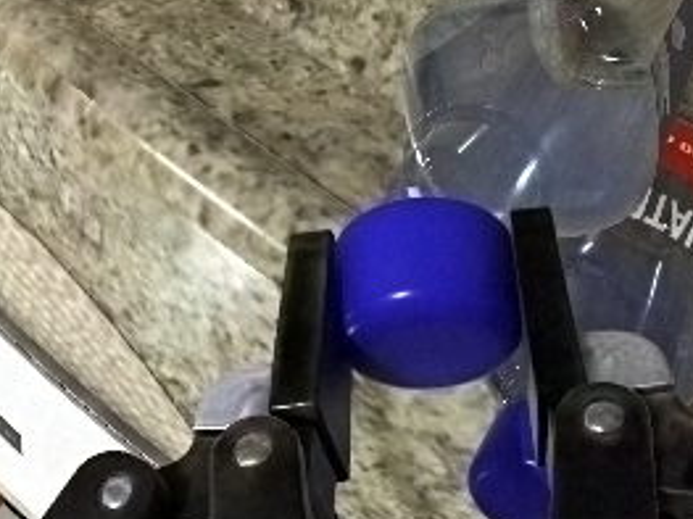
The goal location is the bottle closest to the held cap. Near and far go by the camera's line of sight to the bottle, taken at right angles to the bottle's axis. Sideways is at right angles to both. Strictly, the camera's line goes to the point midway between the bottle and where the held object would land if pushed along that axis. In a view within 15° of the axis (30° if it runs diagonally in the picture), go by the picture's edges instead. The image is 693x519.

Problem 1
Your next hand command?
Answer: Swing the held cap's rear end 33° left and 3° to the near side, pivoting on its leading end. Move the held cap 1.5 mm left and 1.6 mm to the near side. Then slide it straight on.

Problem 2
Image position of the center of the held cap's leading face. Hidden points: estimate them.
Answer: (423, 254)

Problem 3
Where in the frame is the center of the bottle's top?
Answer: (447, 211)

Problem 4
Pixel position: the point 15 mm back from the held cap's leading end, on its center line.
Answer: (428, 329)

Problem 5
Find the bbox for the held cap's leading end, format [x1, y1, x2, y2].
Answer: [333, 195, 512, 303]

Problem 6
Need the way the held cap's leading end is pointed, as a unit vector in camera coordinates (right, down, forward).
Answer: [-0.08, -0.75, 0.65]

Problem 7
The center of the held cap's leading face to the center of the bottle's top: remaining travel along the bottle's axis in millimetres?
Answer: 11.4 mm

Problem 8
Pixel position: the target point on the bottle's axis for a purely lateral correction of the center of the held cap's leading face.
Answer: (421, 243)

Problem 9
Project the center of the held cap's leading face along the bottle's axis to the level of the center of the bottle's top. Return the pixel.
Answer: (449, 222)

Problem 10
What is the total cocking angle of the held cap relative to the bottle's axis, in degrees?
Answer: 33
